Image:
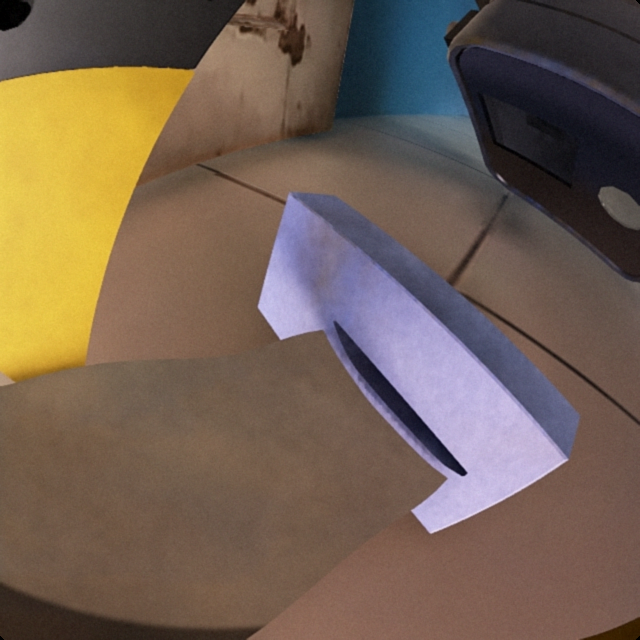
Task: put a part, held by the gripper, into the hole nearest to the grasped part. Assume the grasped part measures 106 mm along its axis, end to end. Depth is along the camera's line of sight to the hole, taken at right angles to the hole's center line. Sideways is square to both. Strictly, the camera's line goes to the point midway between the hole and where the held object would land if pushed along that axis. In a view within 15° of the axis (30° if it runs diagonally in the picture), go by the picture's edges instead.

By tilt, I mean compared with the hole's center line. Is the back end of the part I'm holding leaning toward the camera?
Yes.
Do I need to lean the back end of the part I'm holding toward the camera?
No.
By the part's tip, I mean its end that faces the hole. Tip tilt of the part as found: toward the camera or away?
As found, the tip is tilted 7° away from the camera.
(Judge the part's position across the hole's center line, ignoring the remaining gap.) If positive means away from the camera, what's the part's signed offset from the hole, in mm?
+3.5 mm
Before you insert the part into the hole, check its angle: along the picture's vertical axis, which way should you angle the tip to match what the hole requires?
Up
